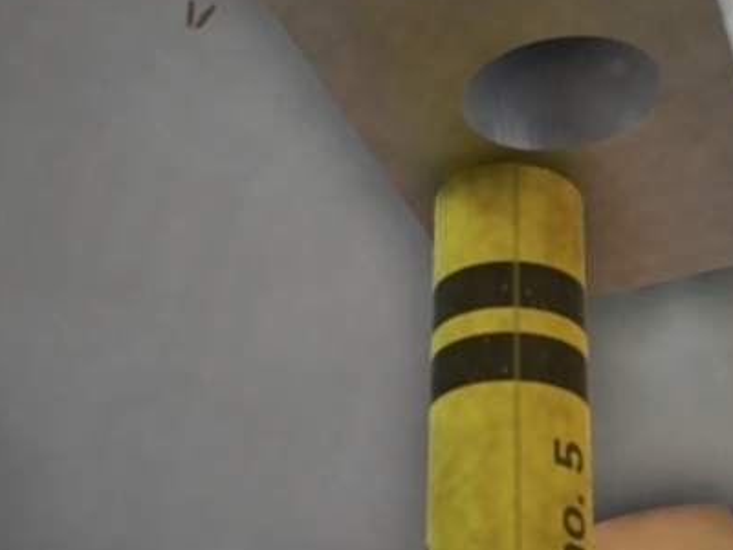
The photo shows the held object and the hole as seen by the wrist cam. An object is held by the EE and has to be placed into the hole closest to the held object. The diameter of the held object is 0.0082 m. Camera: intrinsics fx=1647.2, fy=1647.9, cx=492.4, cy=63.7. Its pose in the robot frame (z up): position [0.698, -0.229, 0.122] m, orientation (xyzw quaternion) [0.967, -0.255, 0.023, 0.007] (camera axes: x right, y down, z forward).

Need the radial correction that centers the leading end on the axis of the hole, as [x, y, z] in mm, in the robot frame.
[4.8, 3.6, 7.4]
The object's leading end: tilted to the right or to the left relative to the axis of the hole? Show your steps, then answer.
Leading end at (508, 198)
10 mm back along its center line: (509, 363)
If it were straight, that would be at (530, 363)
The difference has a component of 20.6 px to the left
At about 19.11 px/mm, that's 20.6 / 19.11 = 1.1 mm
Its rear end leans asin(1.1 / 10) = 6° that way, so its leading end points to the right
Answer: Right
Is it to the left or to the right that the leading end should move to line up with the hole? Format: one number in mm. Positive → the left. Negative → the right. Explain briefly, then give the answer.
Leading end at (508, 198), hole at (562, 96)
Gap along the axis ≈ 0.5 mm
Pushed straight in, it lands at (507, 190)
Its miss has a component of 67.3 px to the left
Scale that way ≈ 18.62 px/mm
Offset = 67.3 / 18.62 = 3.6 mm
Answer: -3.6
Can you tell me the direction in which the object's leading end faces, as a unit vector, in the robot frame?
[0.43, 0.70, -0.57]
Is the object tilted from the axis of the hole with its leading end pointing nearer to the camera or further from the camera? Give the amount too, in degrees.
Further, 1°
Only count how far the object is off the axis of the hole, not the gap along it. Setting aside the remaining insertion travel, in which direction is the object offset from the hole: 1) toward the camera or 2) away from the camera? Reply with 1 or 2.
2
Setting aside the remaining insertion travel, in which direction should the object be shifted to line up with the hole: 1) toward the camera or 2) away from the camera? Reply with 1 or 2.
1
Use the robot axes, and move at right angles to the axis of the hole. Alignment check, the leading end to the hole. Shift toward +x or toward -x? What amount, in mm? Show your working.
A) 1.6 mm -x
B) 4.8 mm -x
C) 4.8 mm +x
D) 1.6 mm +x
Move to the right ≈ 3.6 mm, along [0.93, -0.36, 0.06]
Move further from the camera ≈ -8.8 mm, along [-0.16, -0.55, -0.82]
x: 3.6 × 0.93 + -8.8 × -0.16 = 4.8 mm
Answer: C
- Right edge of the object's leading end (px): (582, 194)
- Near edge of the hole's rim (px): (556, 37)
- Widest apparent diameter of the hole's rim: 204 px
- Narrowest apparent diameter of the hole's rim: 111 px
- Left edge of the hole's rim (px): (461, 110)
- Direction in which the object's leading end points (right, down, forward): [0.00, -0.82, 0.57]
